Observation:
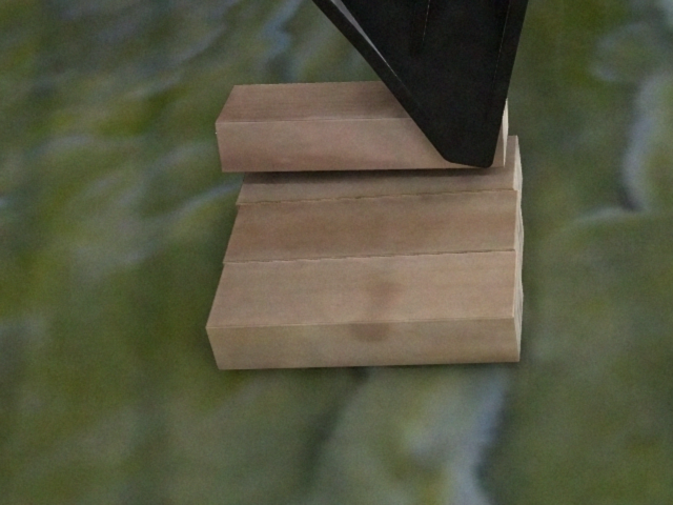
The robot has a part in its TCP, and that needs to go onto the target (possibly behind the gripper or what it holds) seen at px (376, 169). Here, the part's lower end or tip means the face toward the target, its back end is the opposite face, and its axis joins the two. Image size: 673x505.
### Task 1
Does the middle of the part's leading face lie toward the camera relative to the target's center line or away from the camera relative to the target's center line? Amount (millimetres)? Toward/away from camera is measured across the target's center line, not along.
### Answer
2.4 mm away

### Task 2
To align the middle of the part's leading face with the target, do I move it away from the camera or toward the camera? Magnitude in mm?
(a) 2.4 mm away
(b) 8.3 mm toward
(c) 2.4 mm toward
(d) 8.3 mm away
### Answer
c

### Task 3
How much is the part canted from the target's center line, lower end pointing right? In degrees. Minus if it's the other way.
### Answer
-5.1

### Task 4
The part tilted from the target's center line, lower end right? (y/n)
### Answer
no

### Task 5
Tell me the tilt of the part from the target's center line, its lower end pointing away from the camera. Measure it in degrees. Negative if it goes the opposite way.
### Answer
-8.5

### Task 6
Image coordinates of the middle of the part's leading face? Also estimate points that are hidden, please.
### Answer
(366, 149)

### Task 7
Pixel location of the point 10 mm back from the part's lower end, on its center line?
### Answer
(363, 115)

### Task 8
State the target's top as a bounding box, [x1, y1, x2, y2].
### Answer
[233, 133, 519, 204]

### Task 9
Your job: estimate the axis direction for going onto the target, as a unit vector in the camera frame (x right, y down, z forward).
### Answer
[0.17, 0.76, 0.62]

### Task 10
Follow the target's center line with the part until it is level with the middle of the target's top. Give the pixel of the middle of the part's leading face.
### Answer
(369, 165)

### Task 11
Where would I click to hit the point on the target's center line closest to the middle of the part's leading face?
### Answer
(374, 153)

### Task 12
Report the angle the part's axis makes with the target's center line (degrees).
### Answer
9.9
